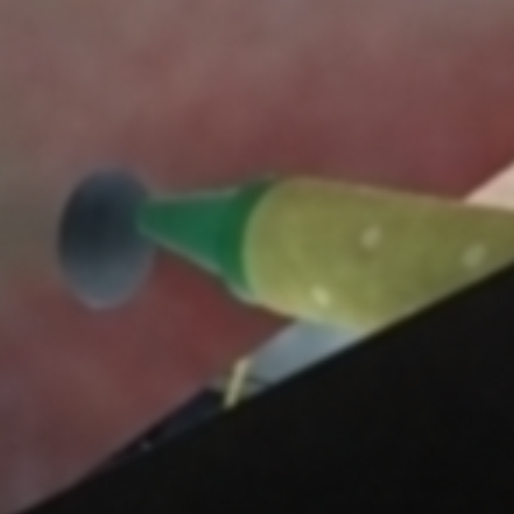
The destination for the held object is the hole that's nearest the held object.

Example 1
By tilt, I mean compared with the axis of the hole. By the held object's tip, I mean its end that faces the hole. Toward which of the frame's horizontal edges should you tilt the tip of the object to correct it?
Toward the bottom edge
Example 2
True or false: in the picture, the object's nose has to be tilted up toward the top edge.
False
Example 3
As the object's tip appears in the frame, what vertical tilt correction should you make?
Tip tilted down
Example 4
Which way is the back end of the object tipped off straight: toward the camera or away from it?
The back end is tipped toward the camera.
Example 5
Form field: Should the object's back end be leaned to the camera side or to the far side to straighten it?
The back end should be leaned 8° to the far side.
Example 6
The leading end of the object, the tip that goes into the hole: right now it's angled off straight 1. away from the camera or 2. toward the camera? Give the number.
1
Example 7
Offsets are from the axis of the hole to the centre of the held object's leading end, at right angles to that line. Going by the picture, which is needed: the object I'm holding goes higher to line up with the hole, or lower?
lower
